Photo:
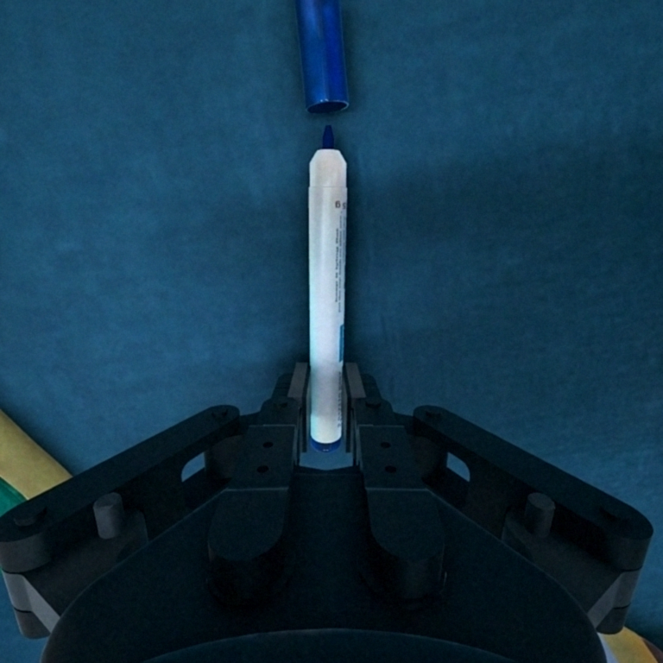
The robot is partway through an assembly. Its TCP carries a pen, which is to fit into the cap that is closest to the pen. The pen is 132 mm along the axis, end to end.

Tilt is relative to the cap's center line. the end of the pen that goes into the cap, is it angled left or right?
right
